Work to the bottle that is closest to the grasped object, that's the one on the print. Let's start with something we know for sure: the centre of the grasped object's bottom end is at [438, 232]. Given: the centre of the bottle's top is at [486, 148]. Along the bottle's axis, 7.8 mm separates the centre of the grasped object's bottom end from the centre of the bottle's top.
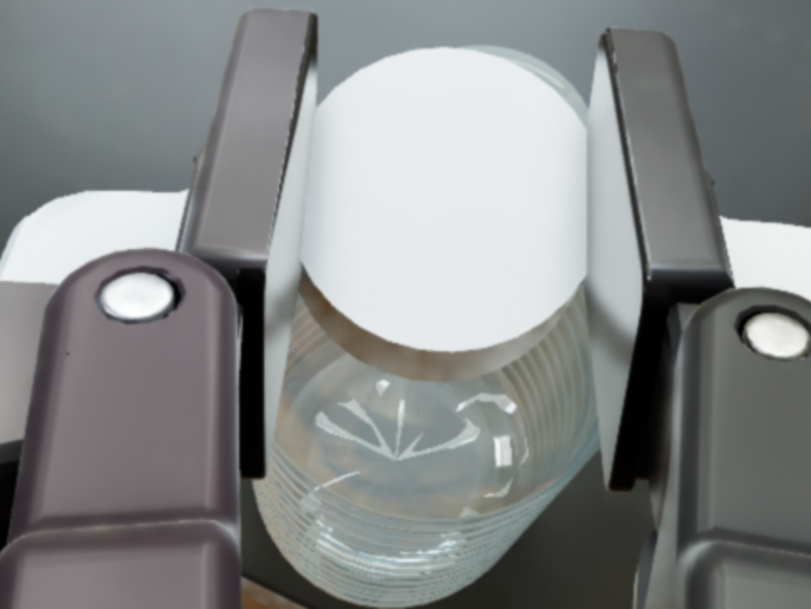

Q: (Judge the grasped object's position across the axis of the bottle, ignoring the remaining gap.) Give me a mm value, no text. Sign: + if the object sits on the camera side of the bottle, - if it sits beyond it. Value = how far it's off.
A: 13.3
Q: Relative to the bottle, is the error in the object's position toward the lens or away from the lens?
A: Toward the lens
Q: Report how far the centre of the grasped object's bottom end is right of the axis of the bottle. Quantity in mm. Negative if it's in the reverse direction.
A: -2.7
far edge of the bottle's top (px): [512, 47]
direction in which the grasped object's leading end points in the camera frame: [-0.15, 0.45, 0.88]
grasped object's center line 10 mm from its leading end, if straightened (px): [446, 198]
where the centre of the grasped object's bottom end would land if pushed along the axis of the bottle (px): [432, 256]
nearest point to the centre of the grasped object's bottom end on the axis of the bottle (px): [494, 120]
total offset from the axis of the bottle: 13.6 mm
